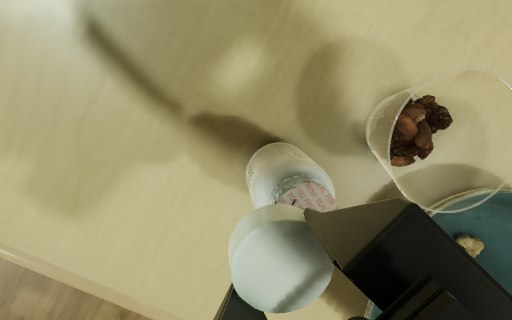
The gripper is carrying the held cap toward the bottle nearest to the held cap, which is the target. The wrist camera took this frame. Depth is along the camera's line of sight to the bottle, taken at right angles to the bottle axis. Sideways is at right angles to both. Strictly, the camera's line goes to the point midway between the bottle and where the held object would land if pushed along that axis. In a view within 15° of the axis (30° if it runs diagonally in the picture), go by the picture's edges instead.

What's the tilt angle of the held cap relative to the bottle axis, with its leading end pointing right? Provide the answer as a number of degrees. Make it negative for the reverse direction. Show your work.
Leading end at x=276, y=248
10 mm back along its center line: x=280, y=259
If it were straight, that would be at x=280, y=259
The difference has a component of 0.1 px right
At about 2.3 px/mm, that's 0.1 / 2.3 = 0.0 mm
Its back end leans asin(0.0 / 10) = 0° that way
Answer: 0
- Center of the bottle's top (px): x=307, y=216
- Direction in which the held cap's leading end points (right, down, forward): [-0.12, -0.24, 0.96]
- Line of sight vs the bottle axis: 28°
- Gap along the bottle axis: 22.7 mm
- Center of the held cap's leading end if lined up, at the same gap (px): x=320, y=236
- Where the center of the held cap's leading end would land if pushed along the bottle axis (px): x=268, y=227
